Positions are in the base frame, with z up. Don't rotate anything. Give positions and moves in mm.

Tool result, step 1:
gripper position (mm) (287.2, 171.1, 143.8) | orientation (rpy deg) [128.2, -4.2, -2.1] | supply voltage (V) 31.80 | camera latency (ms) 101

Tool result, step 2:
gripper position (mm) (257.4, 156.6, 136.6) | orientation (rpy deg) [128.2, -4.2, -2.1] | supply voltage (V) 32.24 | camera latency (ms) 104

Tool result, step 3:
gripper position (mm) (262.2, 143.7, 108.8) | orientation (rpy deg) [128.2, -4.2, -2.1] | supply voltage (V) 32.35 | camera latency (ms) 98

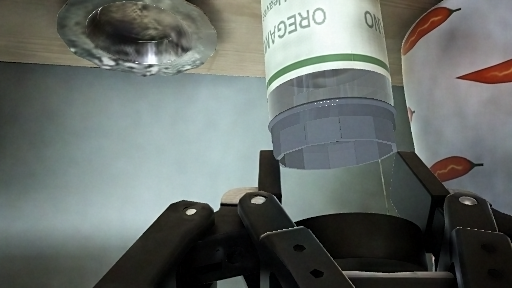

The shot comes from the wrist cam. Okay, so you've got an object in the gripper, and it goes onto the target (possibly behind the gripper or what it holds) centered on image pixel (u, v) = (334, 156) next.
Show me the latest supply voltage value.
32.35 V
